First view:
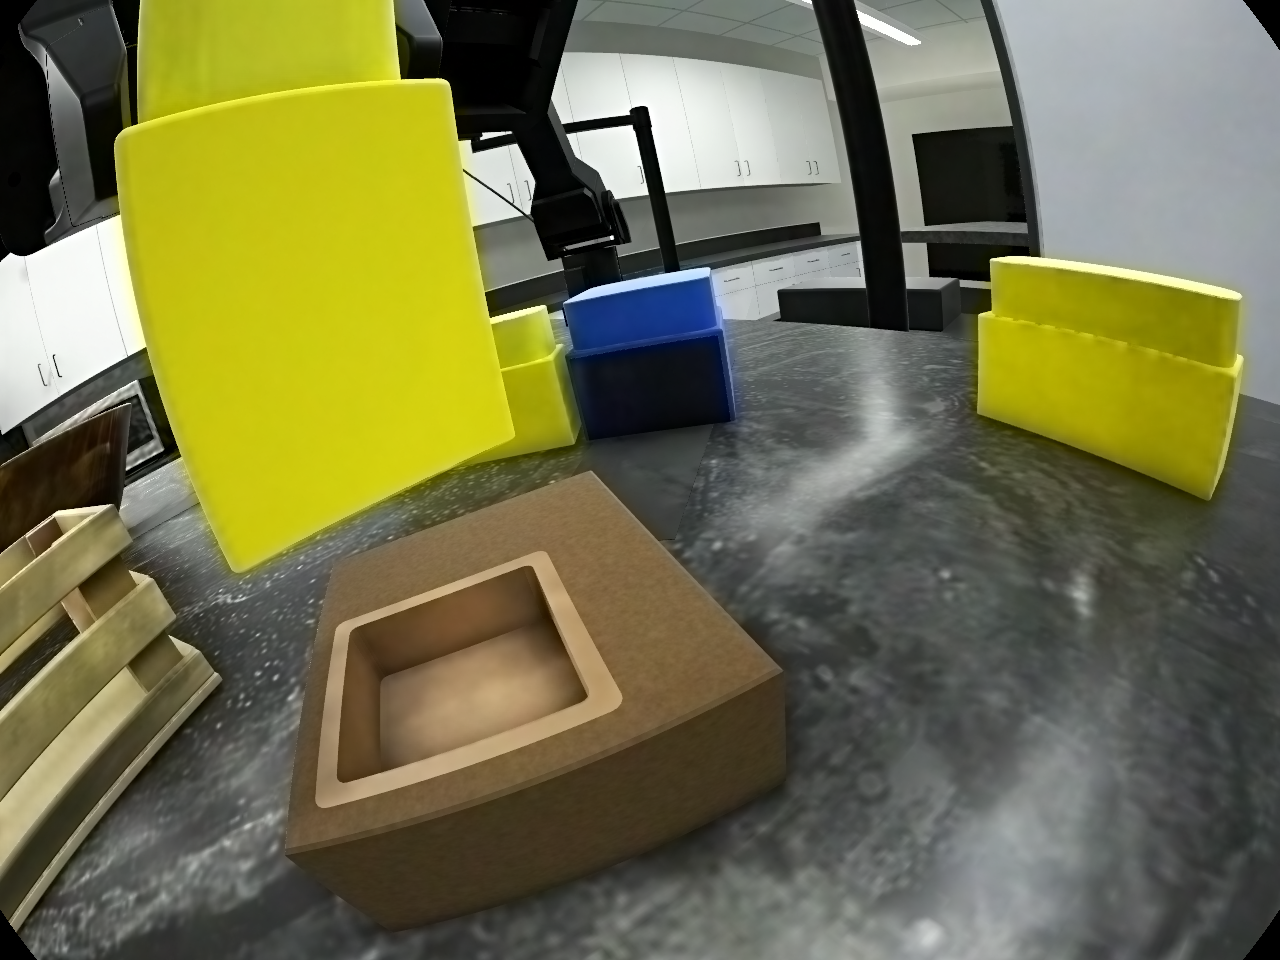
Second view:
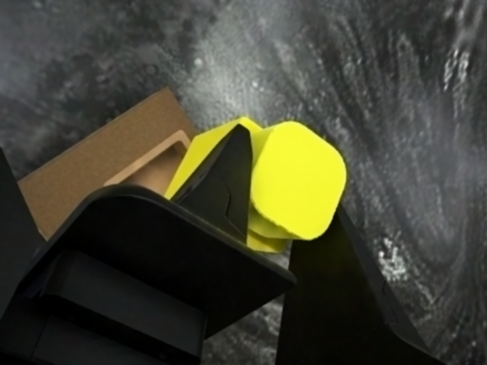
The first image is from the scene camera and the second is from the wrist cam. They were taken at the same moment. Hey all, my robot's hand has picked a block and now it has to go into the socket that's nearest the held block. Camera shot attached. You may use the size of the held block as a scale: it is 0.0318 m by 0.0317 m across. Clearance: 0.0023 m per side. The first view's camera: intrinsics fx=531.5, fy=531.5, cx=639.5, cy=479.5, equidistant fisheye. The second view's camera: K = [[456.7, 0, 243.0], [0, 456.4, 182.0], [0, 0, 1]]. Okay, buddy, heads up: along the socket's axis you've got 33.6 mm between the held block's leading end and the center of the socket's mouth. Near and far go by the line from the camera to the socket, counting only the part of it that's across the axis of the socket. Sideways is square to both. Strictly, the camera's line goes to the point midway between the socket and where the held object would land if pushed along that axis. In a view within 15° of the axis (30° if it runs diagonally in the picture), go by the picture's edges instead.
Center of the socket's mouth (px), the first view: (445, 660)
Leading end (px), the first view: (341, 468)
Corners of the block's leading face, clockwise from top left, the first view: (216, 493), (407, 408), (521, 437), (234, 578)
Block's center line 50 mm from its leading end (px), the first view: (258, 55)
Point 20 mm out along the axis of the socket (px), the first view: (389, 550)
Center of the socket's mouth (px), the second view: (171, 195)
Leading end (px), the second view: (211, 191)
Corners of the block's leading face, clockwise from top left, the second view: (195, 134), (260, 176), (227, 248), (157, 209)
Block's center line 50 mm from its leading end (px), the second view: (285, 182)
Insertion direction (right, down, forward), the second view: [-0.49, 0.01, 0.87]
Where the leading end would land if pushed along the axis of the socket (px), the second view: (179, 191)
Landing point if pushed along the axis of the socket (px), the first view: (445, 677)
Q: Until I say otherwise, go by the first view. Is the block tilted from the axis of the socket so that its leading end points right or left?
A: Left
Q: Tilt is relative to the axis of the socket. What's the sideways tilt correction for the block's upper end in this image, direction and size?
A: Left, 3°
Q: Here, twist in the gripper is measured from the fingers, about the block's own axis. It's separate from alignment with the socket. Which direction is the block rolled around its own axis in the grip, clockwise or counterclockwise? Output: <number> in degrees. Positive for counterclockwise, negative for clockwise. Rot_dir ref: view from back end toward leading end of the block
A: +1
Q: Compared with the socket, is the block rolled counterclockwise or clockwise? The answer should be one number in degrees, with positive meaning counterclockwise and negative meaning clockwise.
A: +25
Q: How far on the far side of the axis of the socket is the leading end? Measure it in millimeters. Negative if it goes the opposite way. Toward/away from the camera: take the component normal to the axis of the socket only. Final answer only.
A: -3.7
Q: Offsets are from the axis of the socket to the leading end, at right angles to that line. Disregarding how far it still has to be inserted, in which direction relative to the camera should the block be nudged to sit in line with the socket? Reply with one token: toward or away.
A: away
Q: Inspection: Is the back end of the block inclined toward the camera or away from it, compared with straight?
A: The back end is inclined 2° toward the camera.
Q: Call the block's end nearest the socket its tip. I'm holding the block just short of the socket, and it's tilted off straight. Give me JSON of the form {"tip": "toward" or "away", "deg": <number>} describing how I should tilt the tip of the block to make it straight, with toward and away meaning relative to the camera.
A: {"tip": "toward", "deg": 2}
